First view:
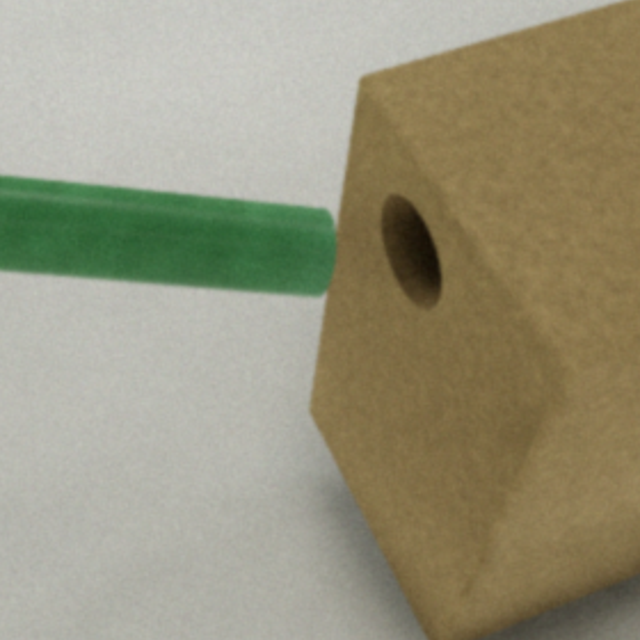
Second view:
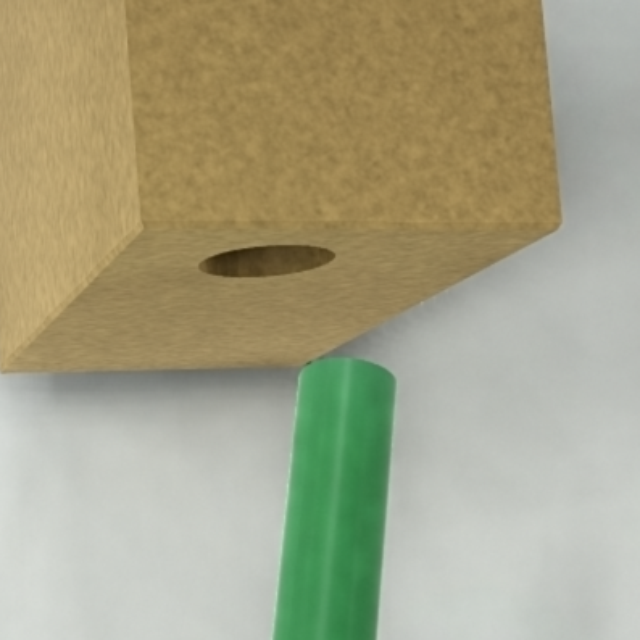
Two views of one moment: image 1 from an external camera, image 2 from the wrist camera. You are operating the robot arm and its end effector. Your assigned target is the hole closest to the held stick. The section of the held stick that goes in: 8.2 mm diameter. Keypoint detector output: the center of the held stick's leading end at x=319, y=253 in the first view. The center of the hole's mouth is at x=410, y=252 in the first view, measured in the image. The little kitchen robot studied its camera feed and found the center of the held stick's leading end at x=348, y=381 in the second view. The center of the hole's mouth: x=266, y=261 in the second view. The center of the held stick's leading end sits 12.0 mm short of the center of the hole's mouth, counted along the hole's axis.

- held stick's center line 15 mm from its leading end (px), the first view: x=154, y=238
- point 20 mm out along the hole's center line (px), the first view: x=221, y=313
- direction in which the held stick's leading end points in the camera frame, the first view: [0.97, 0.09, 0.20]
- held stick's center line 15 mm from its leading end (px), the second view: x=331, y=552
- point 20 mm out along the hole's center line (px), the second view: x=285, y=493
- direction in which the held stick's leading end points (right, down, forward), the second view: [0.10, -0.91, 0.39]
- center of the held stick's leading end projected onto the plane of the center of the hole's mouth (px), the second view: x=336, y=235
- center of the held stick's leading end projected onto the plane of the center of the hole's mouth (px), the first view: x=440, y=214
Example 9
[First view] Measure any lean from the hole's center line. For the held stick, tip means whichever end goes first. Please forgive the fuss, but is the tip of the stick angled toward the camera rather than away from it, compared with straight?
No
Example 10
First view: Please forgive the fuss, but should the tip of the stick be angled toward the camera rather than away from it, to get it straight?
Yes
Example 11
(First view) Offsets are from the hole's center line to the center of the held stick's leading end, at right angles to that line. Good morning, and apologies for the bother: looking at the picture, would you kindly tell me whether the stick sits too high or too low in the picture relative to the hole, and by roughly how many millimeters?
Too high, by 2 mm
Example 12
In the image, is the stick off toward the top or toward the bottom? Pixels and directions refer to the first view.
Top
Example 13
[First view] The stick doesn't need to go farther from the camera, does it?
Yes, it does.
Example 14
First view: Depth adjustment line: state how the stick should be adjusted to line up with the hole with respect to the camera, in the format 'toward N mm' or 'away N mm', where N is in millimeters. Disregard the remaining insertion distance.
away 9 mm
